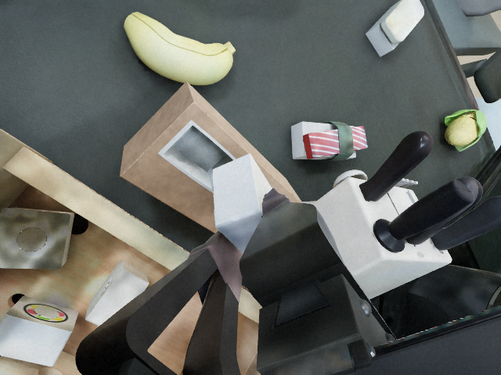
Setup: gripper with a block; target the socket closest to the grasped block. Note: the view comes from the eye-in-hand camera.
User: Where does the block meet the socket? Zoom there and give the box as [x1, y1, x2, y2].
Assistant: [150, 50, 360, 260]
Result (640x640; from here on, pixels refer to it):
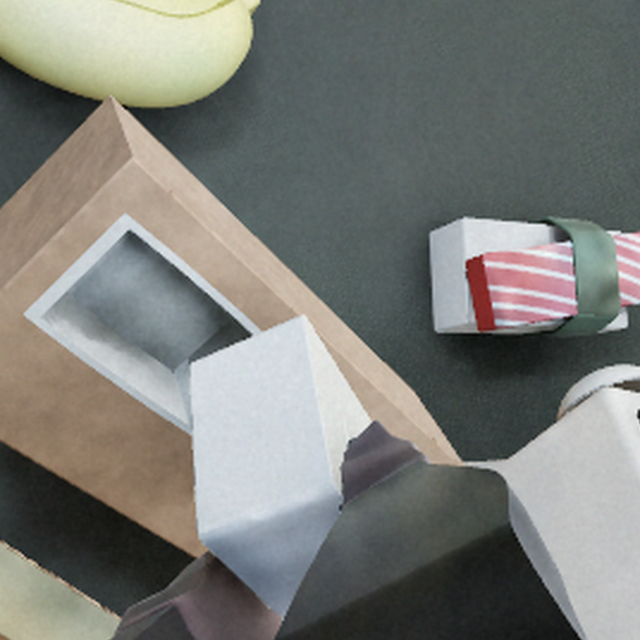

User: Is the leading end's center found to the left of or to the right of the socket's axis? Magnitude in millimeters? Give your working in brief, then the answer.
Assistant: Leading end at [292, 401], socket at [162, 335]
Gap along the axis ≈ 28.3 mm
Pushed straight in, it lands at [255, 326]
Its miss has a component of 90.7 px to the right
Scale that way ≈ 4.91 px/mm
Offset = 90.7 / 4.91 = 18.5 mm
Final answer: Right, 18.5 mm

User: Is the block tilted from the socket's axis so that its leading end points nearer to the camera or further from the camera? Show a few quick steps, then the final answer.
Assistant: If it were straight, the block would be seen about 38° from end-on
It's seen about 46° from end-on
Its tail end leans 46 - 38 = 8° further from the camera, so its leading end points nearer to the camera
Final answer: Nearer

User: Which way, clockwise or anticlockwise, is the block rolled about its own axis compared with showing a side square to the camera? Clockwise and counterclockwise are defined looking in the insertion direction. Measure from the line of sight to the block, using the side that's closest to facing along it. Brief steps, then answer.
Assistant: Across its leading end, its midline runs from [240, 422] to [345, 379]
Square to the camera, that would run from [234, 410] to [349, 392]
So it's rolled about 19° anticlockwise
Final answer: Anticlockwise

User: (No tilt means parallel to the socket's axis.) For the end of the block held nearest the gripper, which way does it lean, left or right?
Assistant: left

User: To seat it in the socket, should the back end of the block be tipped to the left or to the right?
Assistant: right

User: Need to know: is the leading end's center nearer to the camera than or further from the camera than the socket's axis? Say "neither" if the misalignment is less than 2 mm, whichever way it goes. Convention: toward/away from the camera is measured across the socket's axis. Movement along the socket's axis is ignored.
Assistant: Further

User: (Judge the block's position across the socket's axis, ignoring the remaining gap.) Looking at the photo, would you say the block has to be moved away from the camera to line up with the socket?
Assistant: No

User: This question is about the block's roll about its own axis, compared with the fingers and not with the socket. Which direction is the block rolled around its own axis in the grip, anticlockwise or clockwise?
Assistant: Clockwise

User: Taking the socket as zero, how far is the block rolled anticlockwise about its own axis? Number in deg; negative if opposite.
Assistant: -13

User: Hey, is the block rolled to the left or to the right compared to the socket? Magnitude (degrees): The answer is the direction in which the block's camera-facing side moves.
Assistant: Right, 13°
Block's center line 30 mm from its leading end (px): [313, 536]
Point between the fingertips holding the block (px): [313, 504]
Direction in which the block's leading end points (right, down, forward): [-0.12, -0.73, 0.68]
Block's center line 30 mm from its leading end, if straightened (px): [343, 508]
